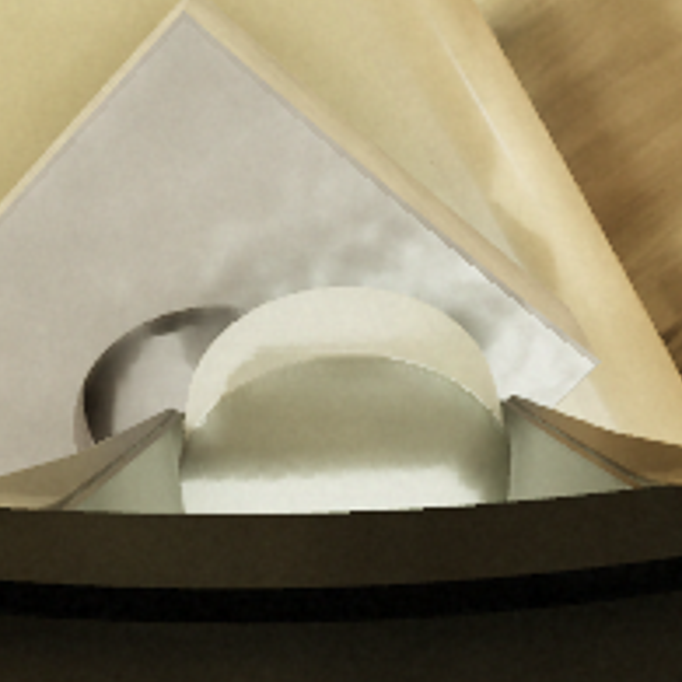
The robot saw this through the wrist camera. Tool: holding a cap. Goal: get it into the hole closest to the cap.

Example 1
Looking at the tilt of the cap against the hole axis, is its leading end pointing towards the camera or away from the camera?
towards

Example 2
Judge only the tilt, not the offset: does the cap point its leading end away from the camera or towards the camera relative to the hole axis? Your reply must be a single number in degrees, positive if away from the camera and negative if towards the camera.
-5

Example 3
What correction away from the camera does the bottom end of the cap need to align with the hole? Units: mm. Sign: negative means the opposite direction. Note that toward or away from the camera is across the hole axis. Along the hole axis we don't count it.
8.9

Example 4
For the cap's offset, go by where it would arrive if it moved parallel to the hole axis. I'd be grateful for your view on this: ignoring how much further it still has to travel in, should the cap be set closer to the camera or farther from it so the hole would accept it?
farther
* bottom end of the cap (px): (342, 416)
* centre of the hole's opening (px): (225, 440)
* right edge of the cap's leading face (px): (497, 411)
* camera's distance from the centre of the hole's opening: 17.8 cm
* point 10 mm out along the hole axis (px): (223, 475)
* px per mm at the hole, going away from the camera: 5.4
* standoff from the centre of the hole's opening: 8.3 mm
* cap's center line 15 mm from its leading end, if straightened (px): (349, 473)
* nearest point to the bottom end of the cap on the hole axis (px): (223, 469)
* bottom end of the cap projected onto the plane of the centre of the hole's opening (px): (339, 389)
